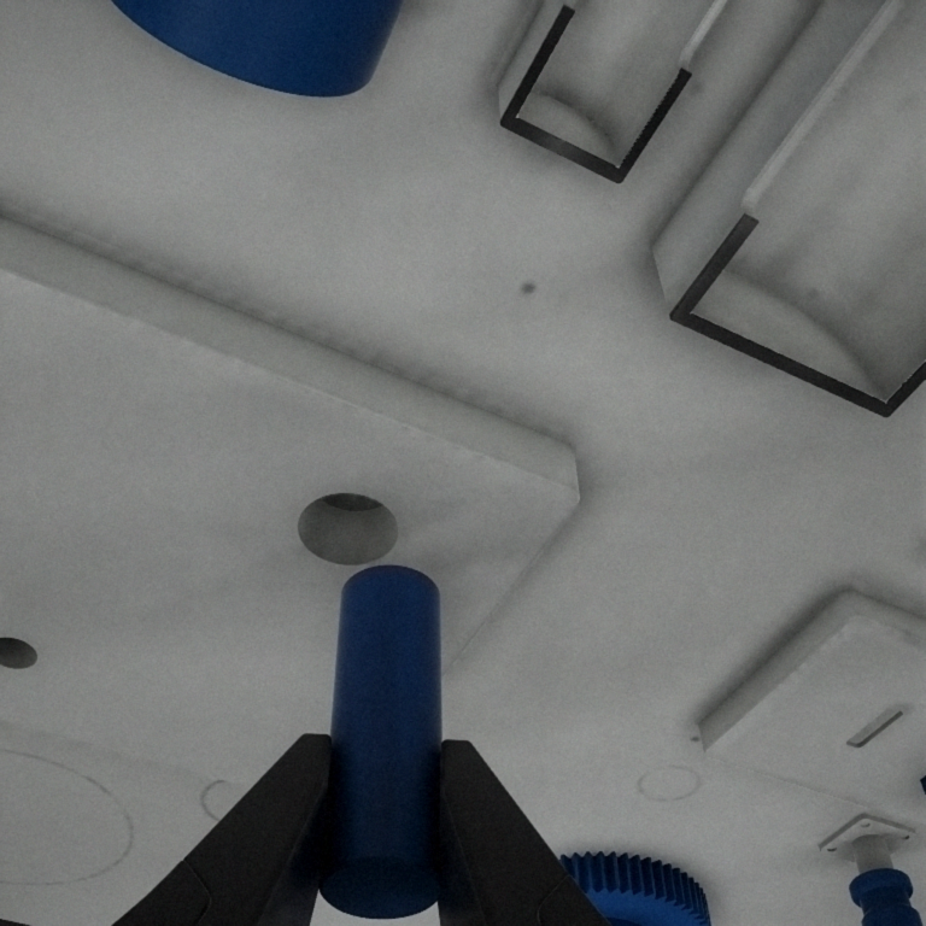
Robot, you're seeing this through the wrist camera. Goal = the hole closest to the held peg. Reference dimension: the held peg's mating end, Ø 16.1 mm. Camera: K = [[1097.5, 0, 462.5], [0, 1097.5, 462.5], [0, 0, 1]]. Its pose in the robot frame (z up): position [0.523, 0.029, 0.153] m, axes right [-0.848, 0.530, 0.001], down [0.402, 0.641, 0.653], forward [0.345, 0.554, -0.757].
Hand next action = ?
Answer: Shift the held peg 7.9 mm to the left and 1.3 mm nearer to the camera. Then push it straight in.
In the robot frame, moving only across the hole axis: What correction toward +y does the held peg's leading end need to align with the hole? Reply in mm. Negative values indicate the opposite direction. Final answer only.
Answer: -6.0
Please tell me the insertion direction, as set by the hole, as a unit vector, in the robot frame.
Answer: [0.00, 0.00, -1.00]
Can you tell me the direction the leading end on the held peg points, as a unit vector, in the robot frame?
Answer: [0.00, -0.02, -1.00]
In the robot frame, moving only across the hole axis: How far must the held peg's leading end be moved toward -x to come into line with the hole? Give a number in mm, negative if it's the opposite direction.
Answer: -5.4
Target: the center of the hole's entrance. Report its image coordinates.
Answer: (348, 530)
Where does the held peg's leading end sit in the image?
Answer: (390, 596)
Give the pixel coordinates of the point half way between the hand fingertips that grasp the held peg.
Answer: (396, 754)
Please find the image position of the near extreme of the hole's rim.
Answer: (350, 493)
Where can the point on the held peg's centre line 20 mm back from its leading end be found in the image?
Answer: (386, 698)
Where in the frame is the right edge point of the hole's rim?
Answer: (398, 534)
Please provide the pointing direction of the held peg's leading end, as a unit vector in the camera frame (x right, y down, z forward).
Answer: [-0.01, -0.67, 0.75]
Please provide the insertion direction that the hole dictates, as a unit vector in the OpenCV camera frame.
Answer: [0.00, -0.65, 0.76]
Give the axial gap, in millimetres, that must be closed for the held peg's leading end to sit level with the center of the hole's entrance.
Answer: 12.8 mm
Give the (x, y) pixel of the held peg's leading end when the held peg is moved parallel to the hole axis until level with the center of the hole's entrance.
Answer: (394, 540)
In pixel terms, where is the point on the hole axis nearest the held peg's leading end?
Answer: (342, 586)
